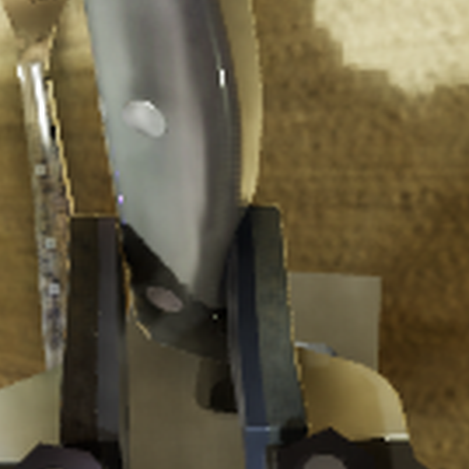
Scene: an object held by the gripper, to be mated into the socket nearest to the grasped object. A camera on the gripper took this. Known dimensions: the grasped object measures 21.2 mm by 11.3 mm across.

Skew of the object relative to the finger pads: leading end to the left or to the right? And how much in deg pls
right, 2°
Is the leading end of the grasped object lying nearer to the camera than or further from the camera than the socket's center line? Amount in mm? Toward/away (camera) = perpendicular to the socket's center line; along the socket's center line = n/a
further, 3.5 mm
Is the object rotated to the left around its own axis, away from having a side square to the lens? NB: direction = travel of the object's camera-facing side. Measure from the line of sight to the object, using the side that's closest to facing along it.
yes
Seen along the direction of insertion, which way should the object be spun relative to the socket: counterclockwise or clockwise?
It should be spun counterclockwise.
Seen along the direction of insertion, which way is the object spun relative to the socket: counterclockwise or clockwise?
It's spun clockwise.
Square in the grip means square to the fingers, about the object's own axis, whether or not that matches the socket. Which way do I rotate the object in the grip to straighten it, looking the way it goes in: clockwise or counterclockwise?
counterclockwise
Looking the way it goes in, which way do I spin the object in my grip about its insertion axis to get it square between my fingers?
Counterclockwise
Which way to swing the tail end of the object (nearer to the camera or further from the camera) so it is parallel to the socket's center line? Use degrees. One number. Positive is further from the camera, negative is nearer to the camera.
0
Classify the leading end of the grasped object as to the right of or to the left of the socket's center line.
left
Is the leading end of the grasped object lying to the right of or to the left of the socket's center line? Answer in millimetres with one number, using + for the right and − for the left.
-10.1
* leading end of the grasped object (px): (201, 333)
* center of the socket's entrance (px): (266, 376)
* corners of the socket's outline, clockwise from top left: (204, 335), (339, 344), (334, 421), (191, 410)
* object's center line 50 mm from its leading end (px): (187, 126)
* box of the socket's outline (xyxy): [191, 335, 339, 421]
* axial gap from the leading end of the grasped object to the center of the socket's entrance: 12.5 mm
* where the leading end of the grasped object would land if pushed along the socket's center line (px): (209, 369)
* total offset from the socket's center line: 10.7 mm
